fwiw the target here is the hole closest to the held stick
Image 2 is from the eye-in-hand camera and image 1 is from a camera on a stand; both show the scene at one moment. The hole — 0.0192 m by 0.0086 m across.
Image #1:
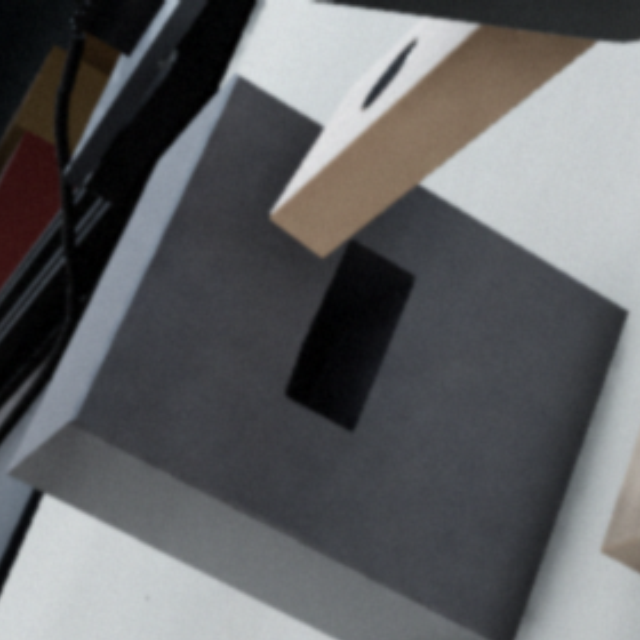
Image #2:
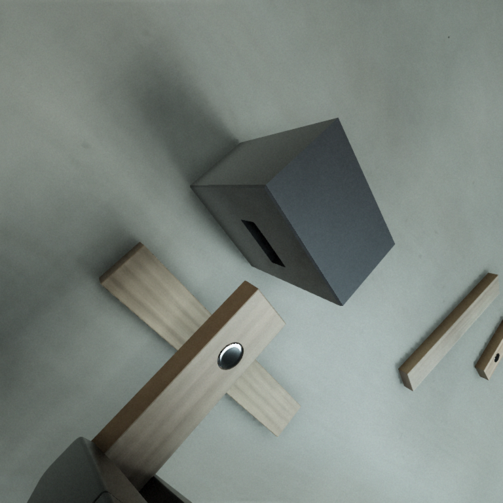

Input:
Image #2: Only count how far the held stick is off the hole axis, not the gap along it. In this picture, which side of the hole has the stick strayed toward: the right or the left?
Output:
It has strayed toward the right.

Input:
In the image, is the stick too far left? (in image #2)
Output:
No

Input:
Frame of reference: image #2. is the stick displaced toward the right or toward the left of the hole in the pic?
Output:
toward the right

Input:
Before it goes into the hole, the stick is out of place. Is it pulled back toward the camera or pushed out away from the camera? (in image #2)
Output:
Pulled back
